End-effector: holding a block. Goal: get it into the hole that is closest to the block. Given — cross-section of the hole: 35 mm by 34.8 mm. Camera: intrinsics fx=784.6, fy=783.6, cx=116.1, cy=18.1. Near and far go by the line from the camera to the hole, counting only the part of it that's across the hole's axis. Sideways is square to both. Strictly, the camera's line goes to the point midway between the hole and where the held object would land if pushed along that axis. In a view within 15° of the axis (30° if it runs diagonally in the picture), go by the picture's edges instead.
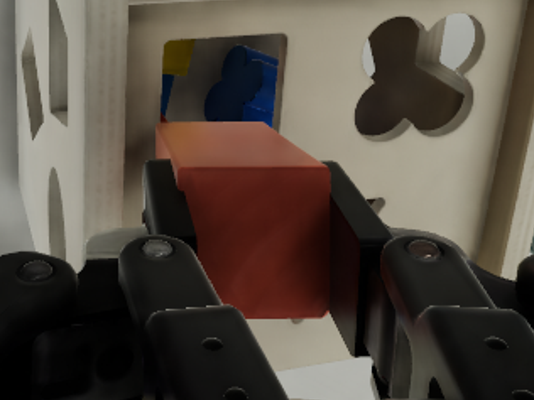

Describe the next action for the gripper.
Swing the block's back end 22° away from the viewer, pivoting on its leading end. Move the block 15.6 mm to the right and 10.6 mm toward the viewer. Then slide it straight in.
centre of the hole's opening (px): [222, 97]
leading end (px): [210, 175]
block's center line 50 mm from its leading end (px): [244, 228]
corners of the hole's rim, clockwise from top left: [163, 40], [288, 32], [277, 149], [158, 161]
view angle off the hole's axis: 32°
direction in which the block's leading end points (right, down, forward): [-0.02, -0.01, 1.00]
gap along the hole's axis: 9.4 mm
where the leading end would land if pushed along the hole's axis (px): [198, 159]
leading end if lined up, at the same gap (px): [236, 112]
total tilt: 22°
